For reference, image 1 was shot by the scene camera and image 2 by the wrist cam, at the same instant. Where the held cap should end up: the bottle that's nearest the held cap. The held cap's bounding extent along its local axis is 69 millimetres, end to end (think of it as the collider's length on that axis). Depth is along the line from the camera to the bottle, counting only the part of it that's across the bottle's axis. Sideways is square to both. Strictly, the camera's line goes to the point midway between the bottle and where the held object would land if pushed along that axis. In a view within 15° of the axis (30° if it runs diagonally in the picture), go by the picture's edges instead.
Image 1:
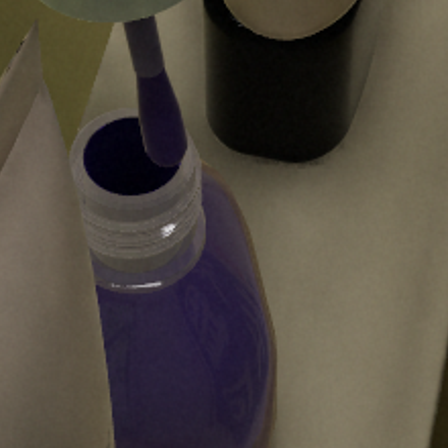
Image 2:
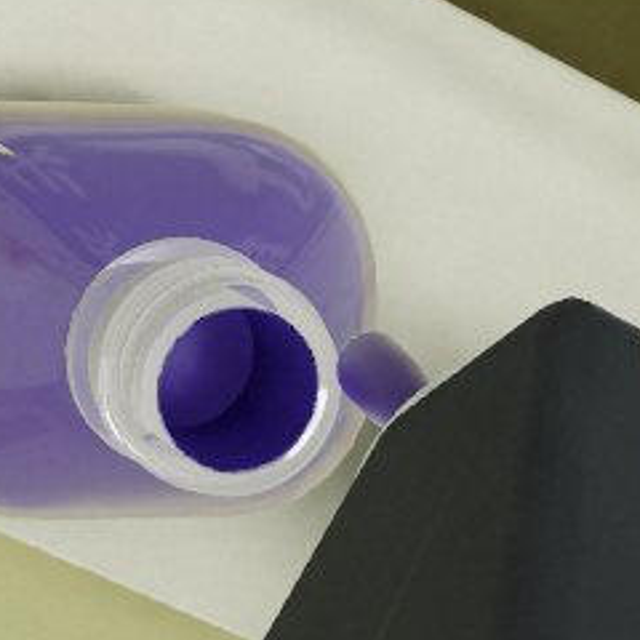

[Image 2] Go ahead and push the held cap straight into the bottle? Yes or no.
No. Swing the held cap's back end 7° up in the image, pivoting on its leading end. Shift the held cap 4.8 mm down in the image and 3.2 mm toward the camera. Then push it straight in.
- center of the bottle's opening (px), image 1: [132, 155]
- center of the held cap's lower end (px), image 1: [168, 155]
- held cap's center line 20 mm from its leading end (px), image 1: [136, 8]
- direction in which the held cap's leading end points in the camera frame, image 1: [0.09, 0.73, 0.67]
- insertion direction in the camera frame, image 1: [-0.03, 0.72, 0.70]
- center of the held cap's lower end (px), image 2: [365, 360]
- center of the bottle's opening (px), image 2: [239, 390]
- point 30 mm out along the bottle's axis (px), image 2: [424, 508]
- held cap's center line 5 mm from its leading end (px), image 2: [390, 386]
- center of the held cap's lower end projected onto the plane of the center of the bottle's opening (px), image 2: [331, 342]
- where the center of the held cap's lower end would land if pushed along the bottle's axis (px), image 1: [170, 193]
